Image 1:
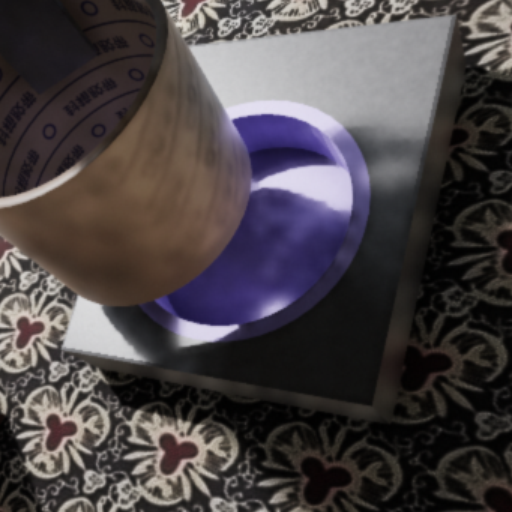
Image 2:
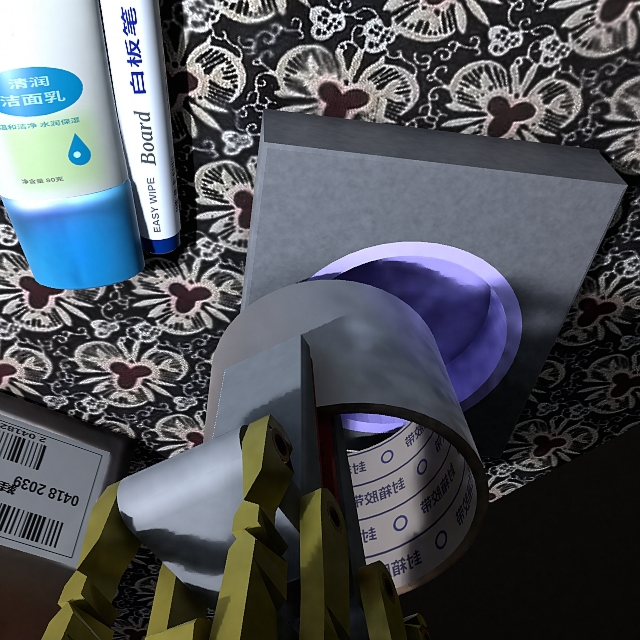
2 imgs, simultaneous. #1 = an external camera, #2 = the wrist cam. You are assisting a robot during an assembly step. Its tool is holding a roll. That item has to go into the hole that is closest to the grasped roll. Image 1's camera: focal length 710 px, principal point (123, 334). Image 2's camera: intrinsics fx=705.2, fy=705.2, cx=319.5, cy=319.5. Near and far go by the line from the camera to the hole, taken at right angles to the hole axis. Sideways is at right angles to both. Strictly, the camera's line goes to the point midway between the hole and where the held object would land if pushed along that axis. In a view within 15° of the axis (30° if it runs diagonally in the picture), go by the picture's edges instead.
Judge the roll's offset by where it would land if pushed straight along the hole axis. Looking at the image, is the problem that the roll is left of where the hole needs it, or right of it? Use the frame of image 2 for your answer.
It's left of it.
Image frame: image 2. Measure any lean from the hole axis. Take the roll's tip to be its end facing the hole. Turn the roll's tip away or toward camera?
toward
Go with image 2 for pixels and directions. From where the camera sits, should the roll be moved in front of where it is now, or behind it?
behind
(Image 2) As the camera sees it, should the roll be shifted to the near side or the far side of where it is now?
the far side
